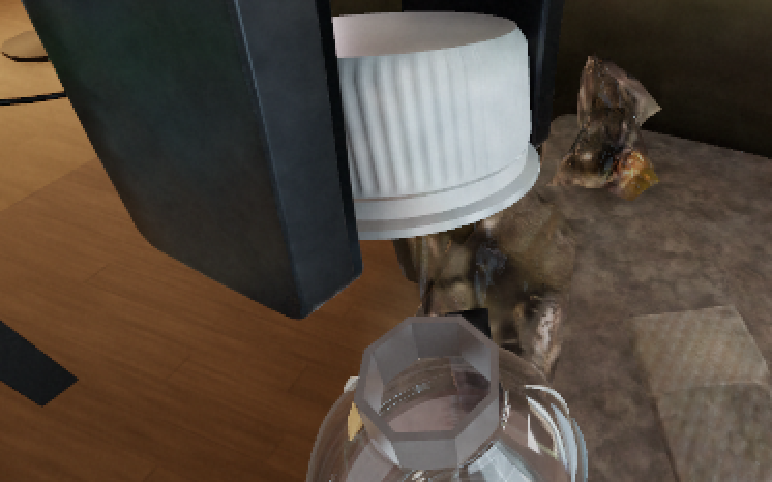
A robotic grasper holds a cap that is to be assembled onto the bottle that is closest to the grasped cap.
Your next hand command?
Swing the cap's tail end 13.5 degrees closer to the camera, pivoting on its leading end. Shift the cap 2 mm left and 4 mm closer to the camera. Then push it straight on.
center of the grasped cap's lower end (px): [409, 172]
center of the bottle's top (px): [429, 372]
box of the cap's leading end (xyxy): [266, 129, 539, 242]
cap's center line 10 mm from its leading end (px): [394, 86]
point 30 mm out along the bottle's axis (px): [404, 246]
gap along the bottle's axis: 37 mm
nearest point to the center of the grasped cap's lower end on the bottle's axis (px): [394, 199]
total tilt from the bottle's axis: 13.5 degrees
